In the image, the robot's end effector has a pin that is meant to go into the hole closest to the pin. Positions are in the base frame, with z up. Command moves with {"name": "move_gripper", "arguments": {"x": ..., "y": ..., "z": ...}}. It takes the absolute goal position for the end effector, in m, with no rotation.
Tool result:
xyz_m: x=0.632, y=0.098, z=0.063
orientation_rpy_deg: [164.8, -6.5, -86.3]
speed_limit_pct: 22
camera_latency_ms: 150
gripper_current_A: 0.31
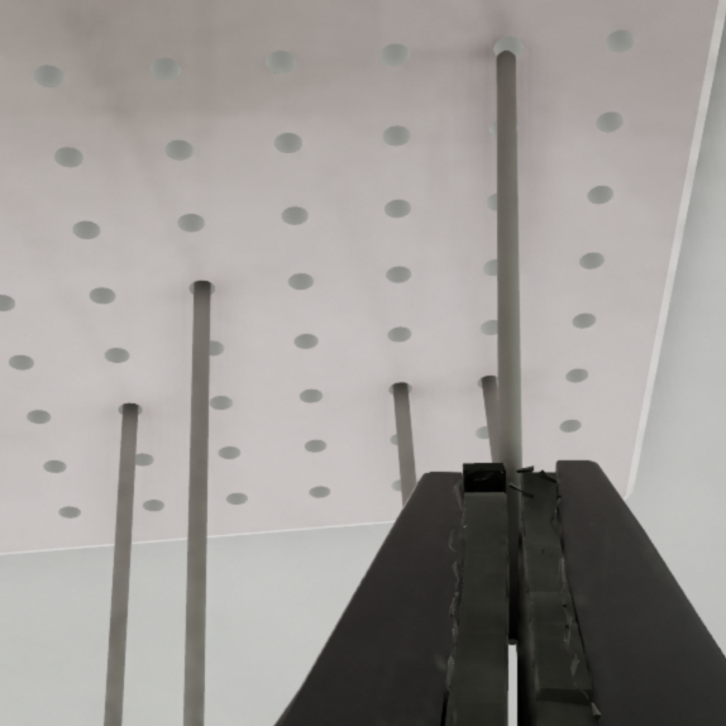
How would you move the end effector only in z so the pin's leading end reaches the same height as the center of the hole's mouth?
{"name": "move_gripper", "arguments": {"x": 0.632, "y": 0.098, "z": 0.062}}
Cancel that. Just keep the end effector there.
{"name": "move_gripper", "arguments": {"x": 0.632, "y": 0.098, "z": 0.063}}
